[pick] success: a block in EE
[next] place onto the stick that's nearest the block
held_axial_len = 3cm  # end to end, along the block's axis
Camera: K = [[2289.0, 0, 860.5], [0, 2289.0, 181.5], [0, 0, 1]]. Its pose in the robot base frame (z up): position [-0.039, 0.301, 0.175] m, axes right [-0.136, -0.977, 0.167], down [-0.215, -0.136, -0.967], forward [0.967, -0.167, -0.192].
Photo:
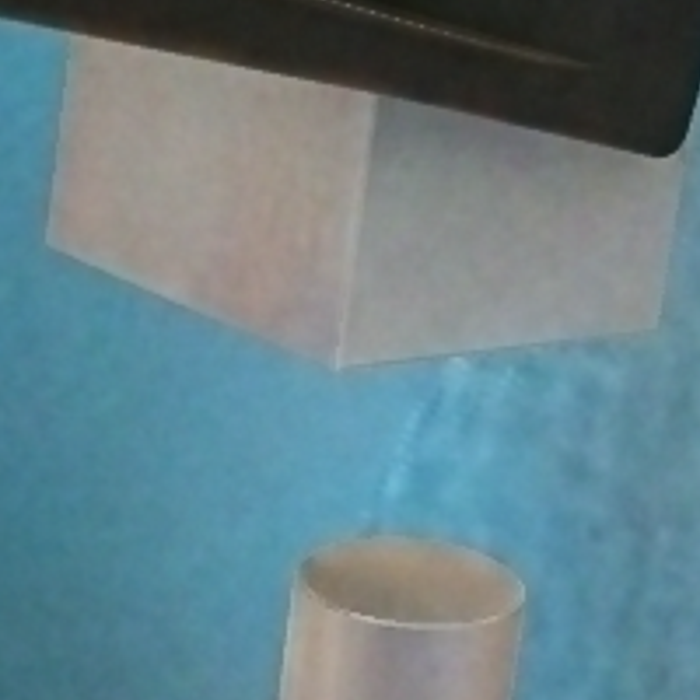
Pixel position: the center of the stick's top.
(412, 577)

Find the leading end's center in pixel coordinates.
(357, 292)

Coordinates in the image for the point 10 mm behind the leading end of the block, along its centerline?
(379, 141)

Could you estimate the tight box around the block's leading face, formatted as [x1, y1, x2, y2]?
[41, 227, 661, 375]

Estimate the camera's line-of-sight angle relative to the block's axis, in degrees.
76 deg

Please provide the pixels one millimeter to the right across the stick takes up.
15.5

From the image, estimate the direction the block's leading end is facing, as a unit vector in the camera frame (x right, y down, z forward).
[-0.18, 0.97, 0.16]

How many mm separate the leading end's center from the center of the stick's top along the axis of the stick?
18.1 mm

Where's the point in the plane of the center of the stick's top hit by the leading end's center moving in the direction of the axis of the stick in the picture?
(323, 553)

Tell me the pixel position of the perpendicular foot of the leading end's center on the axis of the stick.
(449, 313)

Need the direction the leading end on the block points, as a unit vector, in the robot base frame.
[-0.03, 0.01, -1.00]

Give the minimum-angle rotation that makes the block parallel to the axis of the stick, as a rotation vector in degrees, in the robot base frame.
[-1, -1, 0]

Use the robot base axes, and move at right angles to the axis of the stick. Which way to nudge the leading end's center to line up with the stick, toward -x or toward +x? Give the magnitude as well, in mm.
-x, 2.4 mm

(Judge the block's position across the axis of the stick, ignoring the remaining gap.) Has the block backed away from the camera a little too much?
Yes

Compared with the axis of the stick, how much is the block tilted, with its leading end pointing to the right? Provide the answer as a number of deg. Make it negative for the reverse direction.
-1

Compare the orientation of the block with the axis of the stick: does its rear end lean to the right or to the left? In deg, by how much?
right, 1 deg

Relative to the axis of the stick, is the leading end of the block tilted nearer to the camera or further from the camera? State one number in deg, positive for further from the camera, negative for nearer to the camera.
-1

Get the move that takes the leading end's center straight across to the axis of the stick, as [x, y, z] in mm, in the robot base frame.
[-2.4, -6.0, 0.0]

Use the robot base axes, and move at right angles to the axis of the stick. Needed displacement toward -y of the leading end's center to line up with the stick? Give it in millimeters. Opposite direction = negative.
6.0
